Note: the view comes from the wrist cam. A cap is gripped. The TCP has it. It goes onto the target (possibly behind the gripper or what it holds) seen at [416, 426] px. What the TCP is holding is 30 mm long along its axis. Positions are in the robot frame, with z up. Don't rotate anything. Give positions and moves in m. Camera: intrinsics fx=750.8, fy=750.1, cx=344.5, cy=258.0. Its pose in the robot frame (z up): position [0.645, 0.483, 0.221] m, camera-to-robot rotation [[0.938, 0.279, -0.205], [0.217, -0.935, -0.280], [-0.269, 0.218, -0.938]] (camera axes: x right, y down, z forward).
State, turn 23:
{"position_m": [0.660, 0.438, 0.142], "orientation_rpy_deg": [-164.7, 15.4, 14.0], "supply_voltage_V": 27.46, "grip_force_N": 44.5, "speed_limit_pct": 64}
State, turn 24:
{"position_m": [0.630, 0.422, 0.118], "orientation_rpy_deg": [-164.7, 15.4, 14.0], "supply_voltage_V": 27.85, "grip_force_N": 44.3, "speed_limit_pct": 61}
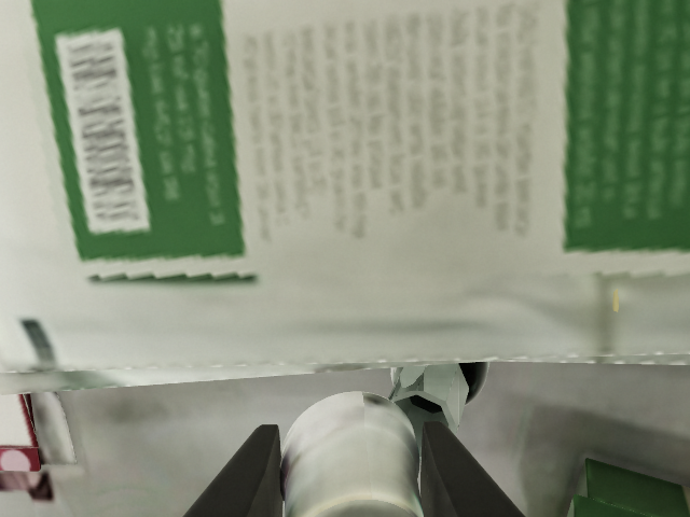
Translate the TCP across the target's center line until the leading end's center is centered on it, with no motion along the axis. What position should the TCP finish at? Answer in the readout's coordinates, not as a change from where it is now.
[0.637, 0.409, 0.118]
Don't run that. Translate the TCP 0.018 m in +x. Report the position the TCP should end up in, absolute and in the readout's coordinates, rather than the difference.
[0.648, 0.422, 0.118]
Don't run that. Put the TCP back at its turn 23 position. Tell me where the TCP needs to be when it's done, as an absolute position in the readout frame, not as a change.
[0.660, 0.438, 0.142]
